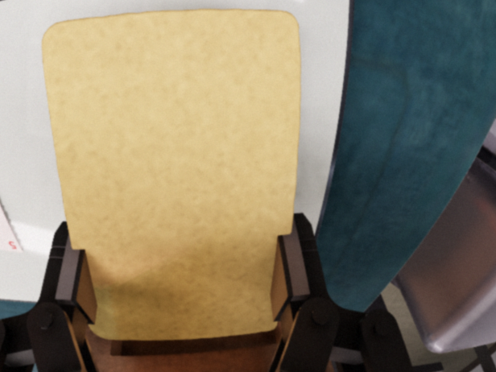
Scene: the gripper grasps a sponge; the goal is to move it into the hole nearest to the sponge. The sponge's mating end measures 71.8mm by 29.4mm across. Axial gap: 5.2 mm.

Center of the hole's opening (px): [199, 319]
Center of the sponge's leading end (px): [185, 313]
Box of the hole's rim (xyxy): [110, 282, 293, 355]
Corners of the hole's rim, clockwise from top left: [115, 295], [276, 282], [293, 340], [110, 355]
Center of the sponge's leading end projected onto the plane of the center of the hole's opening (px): [186, 320]
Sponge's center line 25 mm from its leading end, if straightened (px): [184, 276]
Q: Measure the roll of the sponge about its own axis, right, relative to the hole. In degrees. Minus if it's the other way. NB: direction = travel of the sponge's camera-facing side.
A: -1
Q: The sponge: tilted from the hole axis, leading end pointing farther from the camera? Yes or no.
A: No
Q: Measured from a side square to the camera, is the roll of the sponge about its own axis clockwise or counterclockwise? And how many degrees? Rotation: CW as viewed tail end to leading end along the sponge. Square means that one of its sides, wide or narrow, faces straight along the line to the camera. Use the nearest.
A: 1° counterclockwise
